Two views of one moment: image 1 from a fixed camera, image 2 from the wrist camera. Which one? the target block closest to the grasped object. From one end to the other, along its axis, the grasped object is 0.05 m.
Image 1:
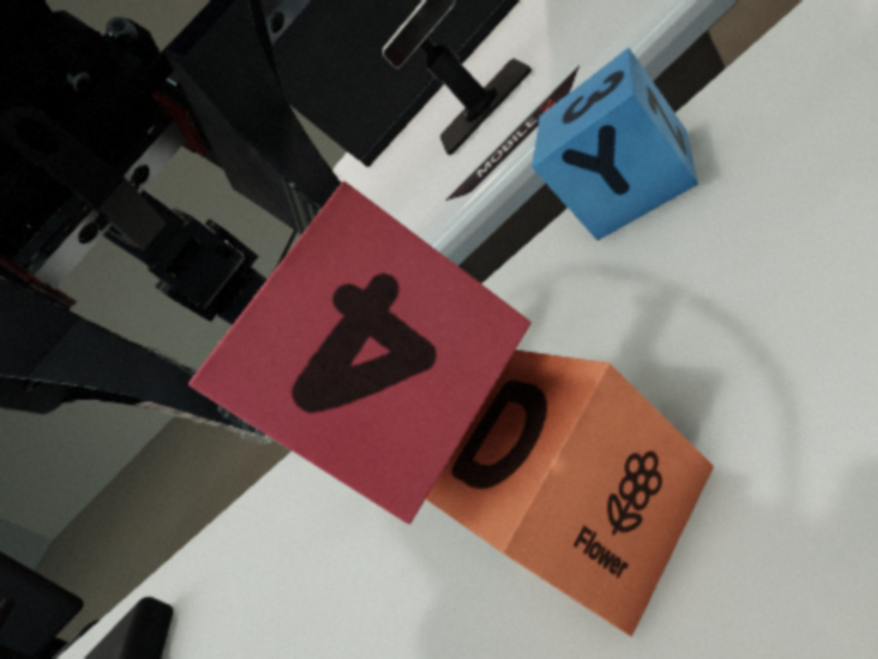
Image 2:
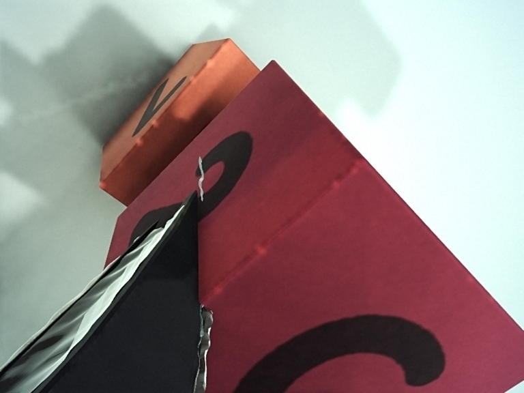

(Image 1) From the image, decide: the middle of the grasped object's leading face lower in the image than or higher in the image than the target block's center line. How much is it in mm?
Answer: 5.6 mm lower

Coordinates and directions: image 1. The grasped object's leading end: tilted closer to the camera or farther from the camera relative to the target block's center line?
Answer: Closer

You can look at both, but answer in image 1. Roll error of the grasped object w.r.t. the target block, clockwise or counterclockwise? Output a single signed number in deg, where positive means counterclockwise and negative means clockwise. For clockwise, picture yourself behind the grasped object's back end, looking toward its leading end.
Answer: +1
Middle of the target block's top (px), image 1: [496, 430]
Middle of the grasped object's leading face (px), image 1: [439, 413]
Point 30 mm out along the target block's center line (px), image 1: [415, 366]
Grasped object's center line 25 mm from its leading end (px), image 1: [357, 357]
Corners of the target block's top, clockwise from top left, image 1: [493, 345], [610, 361], [502, 554], [404, 485]
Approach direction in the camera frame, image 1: [0.70, 0.59, 0.41]
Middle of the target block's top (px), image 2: [235, 174]
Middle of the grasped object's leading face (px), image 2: [267, 208]
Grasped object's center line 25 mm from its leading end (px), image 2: [289, 274]
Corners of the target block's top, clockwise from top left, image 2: [229, 35], [349, 164], [240, 288], [96, 187]
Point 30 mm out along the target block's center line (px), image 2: [273, 210]
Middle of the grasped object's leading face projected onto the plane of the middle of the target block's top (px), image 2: [247, 188]
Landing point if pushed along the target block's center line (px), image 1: [484, 447]

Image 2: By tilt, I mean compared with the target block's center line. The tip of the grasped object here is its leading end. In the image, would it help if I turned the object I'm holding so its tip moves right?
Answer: No

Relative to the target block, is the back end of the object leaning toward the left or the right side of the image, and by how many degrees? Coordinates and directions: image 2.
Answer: Toward the left side, 10 degrees
